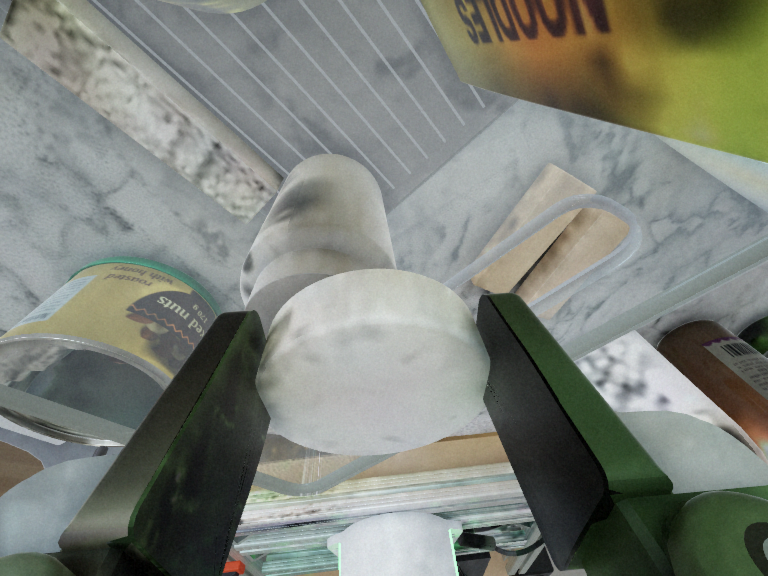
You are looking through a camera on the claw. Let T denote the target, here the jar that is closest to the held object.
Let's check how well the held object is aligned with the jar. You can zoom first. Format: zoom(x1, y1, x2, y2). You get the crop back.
zoom(160, 60, 580, 480)
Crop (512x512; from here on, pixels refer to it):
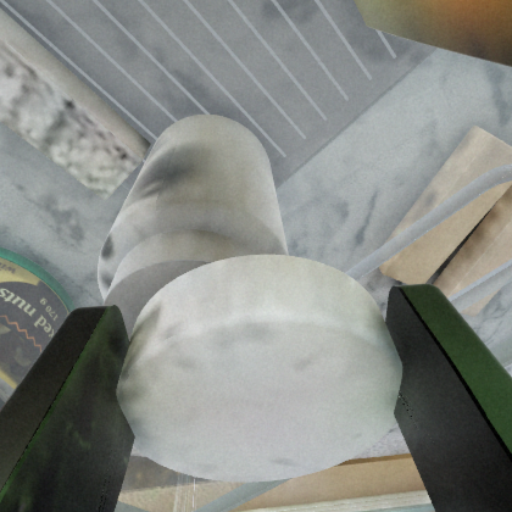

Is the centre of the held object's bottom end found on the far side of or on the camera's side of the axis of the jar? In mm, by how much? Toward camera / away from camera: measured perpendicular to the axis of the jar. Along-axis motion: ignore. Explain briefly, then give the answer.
Leading end at (260, 353), jar at (192, 332)
Gap along the axis ≈ 16.4 mm
Pushed straight on, it lands at (256, 298)
Its miss has a component of 34.6 px towards the camera
Scale that way ≈ 3.28 px/mm
Offset = 34.6 / 3.28 = 10.5 mm
Answer: 10.5 mm to the camera's side

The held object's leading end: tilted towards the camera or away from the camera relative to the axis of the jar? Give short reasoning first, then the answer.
Leading end at (260, 353)
10 mm back along its center line: (263, 399)
If it were straight, that would be at (263, 398)
The difference has a component of 1.5 px away from the camera
At about 3.73 px/mm, that's 1.5 / 3.73 = 0.4 mm
Its tail end leans asin(0.4 / 10) = 2° that way, so its leading end points towards the camera
Answer: Towards

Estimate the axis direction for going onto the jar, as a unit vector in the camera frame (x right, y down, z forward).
[-0.08, -0.59, 0.80]

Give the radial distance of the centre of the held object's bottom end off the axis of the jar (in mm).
17.8
